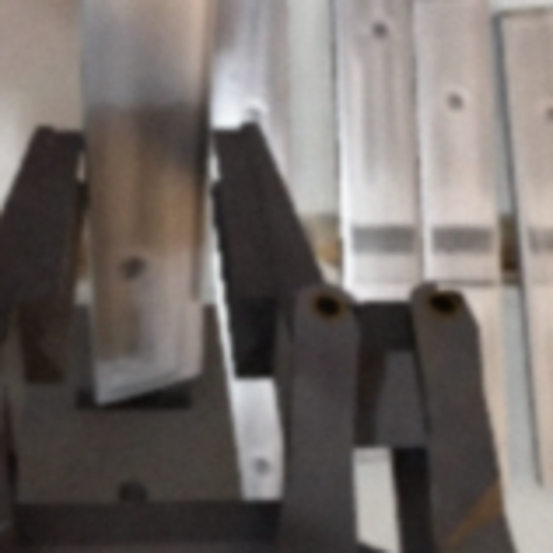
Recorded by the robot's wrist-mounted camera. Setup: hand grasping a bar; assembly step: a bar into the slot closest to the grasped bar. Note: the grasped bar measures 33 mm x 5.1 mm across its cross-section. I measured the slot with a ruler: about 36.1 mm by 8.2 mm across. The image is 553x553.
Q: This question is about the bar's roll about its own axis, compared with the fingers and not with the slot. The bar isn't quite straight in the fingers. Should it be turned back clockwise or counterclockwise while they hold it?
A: It should be turned back clockwise, 18.3 degrees.

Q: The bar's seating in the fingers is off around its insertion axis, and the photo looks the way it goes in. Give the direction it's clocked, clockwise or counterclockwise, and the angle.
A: counterclockwise, 18.3°

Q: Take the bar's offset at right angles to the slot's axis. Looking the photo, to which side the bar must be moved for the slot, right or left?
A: Left

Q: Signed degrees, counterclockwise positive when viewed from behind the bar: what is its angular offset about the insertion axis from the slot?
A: +17.3

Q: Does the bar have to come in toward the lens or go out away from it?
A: out

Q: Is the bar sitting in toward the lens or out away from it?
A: in

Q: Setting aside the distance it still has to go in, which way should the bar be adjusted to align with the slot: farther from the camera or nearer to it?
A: Farther

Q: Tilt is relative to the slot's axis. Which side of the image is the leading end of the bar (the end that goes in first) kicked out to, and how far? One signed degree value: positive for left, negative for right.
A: -1.6°

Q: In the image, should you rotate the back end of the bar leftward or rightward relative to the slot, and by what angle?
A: Rightward, 1.6°
